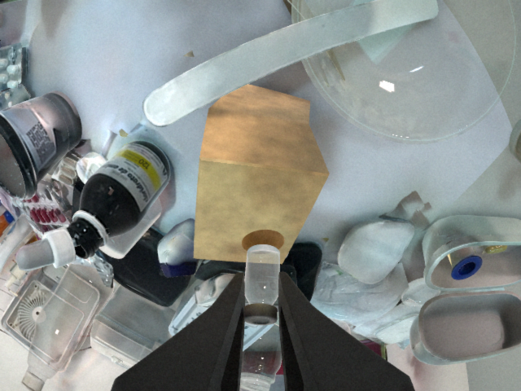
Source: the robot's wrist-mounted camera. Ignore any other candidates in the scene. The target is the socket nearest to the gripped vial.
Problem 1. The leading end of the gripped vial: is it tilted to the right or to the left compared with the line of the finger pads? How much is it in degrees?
right, 3.0°
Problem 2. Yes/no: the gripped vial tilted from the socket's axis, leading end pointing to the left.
no
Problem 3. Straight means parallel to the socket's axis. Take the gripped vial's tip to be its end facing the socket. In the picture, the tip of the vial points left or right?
right
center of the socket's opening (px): (263, 242)
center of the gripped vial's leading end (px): (263, 253)
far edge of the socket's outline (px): (264, 254)
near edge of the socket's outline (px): (261, 229)
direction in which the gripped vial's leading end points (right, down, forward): [0.05, -0.71, 0.71]
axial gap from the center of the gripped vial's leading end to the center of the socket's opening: 6 mm
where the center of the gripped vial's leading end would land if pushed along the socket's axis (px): (262, 242)
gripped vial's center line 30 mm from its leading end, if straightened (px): (269, 311)
